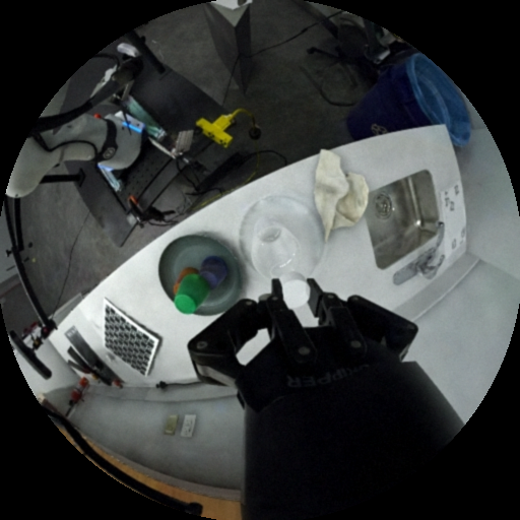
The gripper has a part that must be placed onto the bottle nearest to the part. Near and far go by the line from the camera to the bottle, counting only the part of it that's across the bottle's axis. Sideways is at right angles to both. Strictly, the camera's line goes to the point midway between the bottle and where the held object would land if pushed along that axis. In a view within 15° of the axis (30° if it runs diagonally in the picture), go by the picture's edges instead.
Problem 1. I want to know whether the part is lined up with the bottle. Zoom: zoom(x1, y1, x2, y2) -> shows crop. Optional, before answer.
zoom(240, 220, 350, 330)
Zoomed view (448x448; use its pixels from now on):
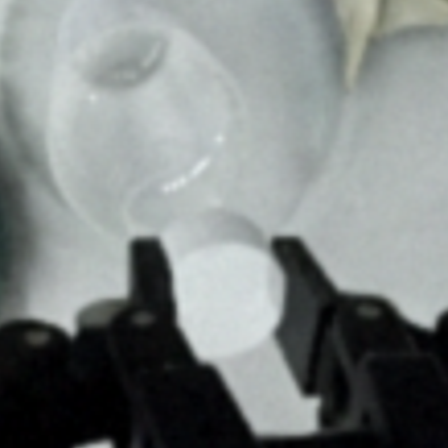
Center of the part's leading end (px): [210, 265]
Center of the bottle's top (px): [167, 195]
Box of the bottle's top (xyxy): [109, 139, 224, 247]
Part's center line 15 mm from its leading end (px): [221, 297]
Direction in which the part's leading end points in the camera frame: [-0.01, -0.35, 0.94]
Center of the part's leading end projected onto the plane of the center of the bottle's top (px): [187, 203]
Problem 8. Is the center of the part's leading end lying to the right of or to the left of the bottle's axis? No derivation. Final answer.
Right
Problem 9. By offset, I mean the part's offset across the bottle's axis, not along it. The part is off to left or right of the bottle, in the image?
Right
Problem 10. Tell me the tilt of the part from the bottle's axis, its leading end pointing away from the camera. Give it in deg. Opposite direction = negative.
-0.8
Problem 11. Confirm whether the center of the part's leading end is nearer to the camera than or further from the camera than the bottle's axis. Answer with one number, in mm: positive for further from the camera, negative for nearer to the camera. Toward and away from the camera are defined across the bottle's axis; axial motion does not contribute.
4.4
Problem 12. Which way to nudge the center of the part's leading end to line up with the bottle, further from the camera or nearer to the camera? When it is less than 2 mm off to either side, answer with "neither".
Nearer
